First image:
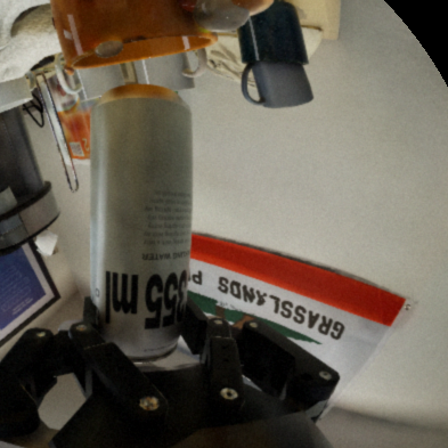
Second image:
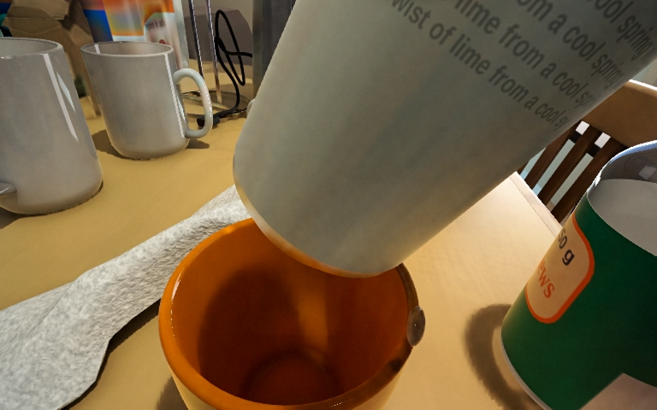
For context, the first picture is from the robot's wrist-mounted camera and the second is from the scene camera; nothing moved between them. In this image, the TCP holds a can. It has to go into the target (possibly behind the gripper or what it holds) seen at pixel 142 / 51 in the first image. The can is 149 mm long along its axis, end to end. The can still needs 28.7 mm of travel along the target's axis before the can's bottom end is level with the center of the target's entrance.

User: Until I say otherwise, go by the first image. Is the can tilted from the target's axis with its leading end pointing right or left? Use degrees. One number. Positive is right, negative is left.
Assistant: 10.3

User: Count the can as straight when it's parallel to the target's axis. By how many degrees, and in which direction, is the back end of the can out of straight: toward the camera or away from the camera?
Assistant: 24.8°, toward the camera

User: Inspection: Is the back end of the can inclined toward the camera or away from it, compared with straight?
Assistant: The back end is inclined 24.8° toward the camera.

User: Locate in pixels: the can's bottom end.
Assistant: (140, 99)

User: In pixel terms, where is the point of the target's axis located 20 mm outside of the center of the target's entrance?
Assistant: (150, 82)

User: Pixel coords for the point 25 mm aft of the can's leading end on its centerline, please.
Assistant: (141, 138)

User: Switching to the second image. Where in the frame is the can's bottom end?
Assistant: (315, 207)

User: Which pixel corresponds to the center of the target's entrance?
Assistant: (295, 281)

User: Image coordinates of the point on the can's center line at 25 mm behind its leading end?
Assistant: (360, 148)

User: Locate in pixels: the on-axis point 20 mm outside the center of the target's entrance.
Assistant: (296, 238)

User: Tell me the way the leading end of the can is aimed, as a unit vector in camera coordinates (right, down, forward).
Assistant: [-0.49, 0.62, 0.61]

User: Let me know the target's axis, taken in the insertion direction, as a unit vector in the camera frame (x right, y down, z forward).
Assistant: [-0.08, 0.82, 0.57]

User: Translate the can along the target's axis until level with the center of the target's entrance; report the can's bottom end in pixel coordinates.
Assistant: (311, 271)

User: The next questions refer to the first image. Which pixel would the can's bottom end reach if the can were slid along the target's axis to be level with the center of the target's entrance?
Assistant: (128, 54)
